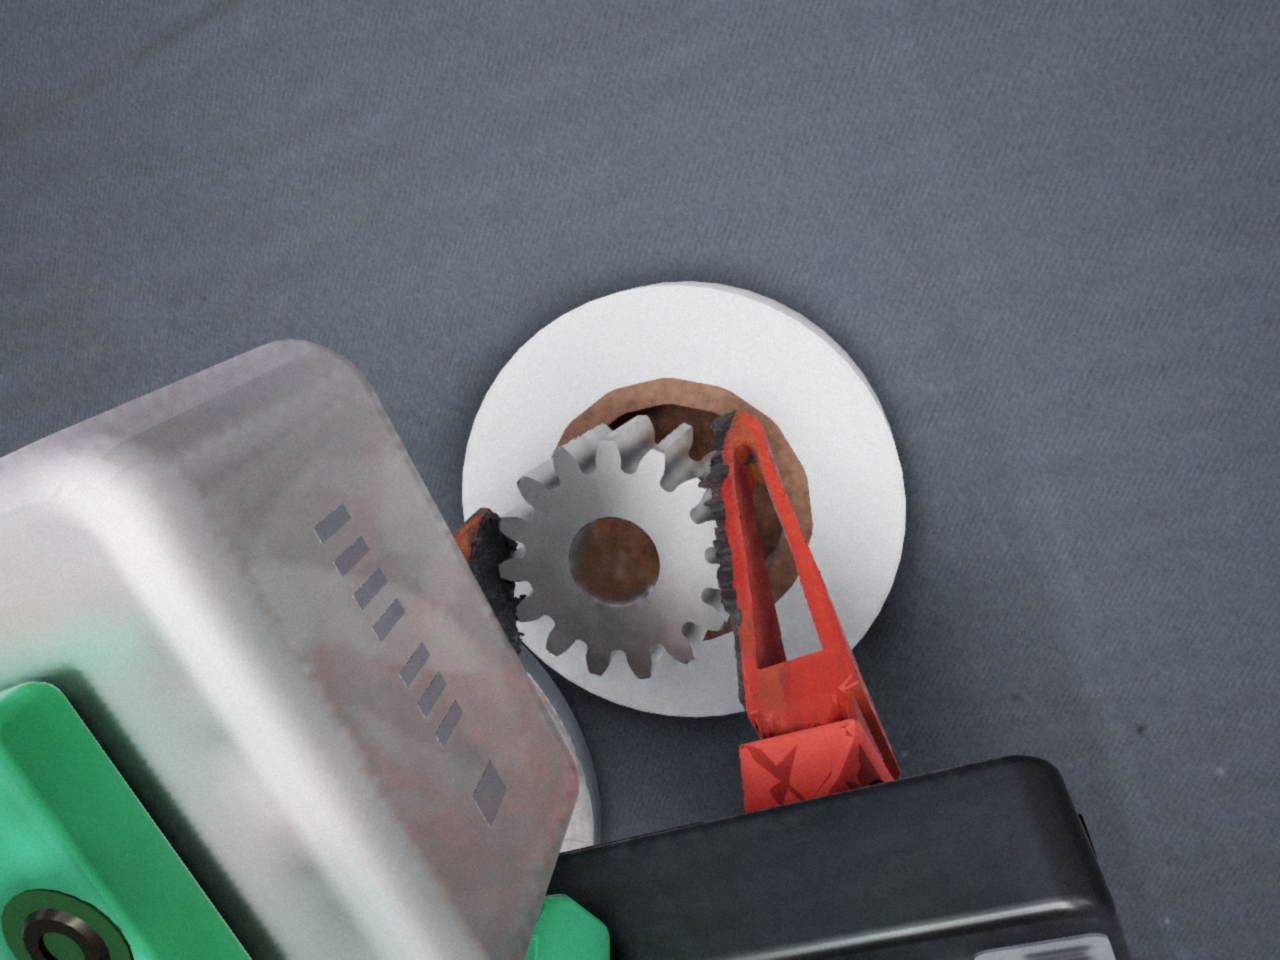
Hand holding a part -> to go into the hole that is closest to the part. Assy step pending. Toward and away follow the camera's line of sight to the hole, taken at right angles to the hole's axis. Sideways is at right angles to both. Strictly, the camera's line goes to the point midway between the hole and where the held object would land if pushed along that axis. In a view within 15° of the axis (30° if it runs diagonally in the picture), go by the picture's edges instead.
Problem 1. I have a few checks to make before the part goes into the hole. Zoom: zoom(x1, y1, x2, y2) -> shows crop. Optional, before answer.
zoom(420, 290, 890, 760)
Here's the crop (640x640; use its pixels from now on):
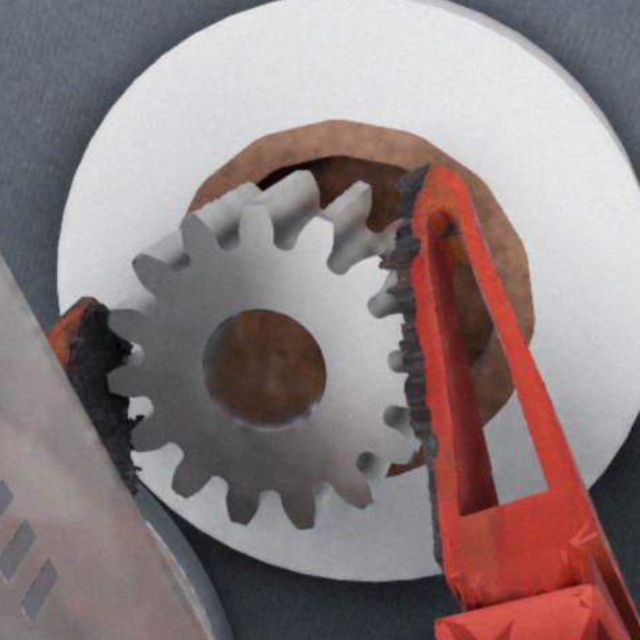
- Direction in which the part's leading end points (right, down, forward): [0.23, -0.22, 0.95]
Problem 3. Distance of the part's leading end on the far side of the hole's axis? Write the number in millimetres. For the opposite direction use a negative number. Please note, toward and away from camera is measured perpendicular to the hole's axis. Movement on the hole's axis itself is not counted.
-3
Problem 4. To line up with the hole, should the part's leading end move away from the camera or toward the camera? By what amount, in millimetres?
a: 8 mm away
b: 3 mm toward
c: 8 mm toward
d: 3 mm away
d
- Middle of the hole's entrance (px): [344, 305]
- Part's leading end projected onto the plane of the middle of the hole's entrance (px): [335, 278]
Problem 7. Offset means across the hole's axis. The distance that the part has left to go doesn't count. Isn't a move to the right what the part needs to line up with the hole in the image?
Yes
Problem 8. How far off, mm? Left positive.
3 mm
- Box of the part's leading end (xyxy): [169, 169, 458, 457]
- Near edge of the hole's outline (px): [423, 178]
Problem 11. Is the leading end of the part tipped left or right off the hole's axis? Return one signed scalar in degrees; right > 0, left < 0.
3
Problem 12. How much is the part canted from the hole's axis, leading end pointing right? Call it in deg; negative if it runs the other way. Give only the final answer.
3
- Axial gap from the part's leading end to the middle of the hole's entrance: 21 mm
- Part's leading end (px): [309, 317]
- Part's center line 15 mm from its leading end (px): [283, 347]
